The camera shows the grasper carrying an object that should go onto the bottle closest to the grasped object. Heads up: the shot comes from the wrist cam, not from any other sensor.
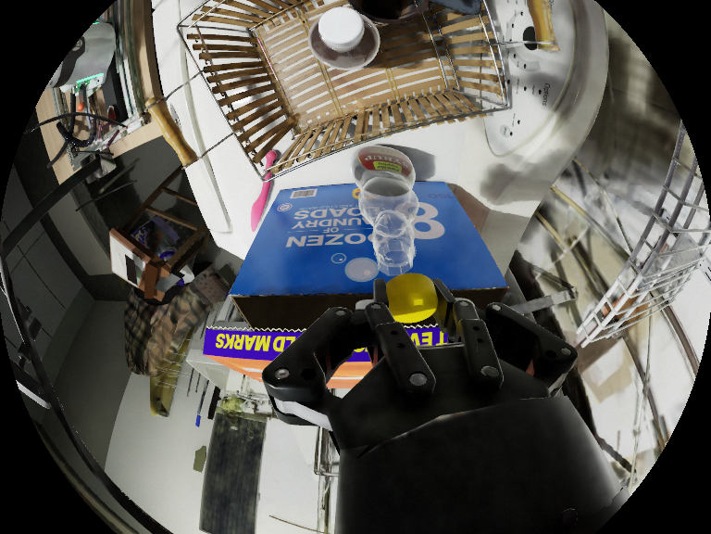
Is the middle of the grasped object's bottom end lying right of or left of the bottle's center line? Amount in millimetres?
7 mm right
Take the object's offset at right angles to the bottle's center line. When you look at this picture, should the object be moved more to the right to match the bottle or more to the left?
left
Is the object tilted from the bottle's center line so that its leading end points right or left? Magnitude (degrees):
1 degree left
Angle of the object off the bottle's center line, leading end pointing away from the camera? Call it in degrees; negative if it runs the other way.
1
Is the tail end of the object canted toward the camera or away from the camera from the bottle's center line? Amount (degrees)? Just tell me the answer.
1 degree toward
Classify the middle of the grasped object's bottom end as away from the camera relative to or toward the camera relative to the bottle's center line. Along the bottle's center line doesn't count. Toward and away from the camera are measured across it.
Toward
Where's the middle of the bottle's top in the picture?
(395, 263)
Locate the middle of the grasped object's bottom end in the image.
(408, 290)
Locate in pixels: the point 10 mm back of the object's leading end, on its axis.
(410, 302)
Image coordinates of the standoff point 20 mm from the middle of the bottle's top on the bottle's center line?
(397, 281)
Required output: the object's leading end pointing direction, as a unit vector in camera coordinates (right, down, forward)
[0.01, -0.68, 0.73]
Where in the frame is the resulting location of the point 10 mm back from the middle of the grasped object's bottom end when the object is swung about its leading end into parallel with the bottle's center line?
(410, 302)
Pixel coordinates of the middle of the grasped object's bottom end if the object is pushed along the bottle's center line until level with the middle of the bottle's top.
(402, 254)
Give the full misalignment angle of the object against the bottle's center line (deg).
1
